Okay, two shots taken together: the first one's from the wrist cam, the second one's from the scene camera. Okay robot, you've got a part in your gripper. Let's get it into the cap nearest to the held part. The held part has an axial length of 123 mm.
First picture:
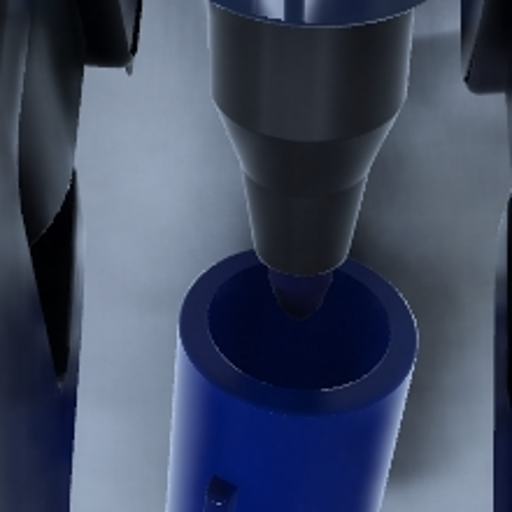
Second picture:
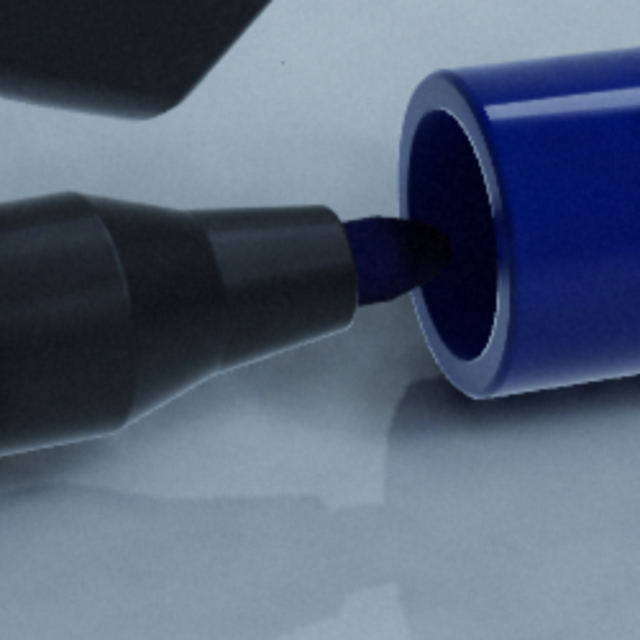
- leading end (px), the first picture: (298, 315)
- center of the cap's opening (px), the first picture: (299, 322)
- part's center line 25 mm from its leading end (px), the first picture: (310, 31)
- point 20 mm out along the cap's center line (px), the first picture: (332, 104)
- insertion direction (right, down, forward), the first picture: [-0.11, 0.78, 0.61]
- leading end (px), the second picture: (451, 245)
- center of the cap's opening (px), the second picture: (452, 234)
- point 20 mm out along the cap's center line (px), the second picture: (95, 283)
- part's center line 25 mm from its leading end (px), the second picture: (15, 325)
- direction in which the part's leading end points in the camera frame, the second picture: [0.89, -0.16, 0.44]
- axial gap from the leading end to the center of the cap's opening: 0 mm
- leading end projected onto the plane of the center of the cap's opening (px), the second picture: (452, 245)
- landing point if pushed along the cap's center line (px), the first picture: (298, 316)

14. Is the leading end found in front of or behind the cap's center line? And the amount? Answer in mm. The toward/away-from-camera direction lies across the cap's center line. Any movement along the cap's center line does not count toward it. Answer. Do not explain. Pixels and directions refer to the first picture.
behind, 1 mm

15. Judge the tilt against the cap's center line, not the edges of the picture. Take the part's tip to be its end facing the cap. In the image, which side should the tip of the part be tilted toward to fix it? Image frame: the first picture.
Left

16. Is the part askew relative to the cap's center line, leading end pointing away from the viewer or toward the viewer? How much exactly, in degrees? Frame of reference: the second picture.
away, 4 degrees

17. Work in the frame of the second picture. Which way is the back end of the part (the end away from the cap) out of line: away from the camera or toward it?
Toward it
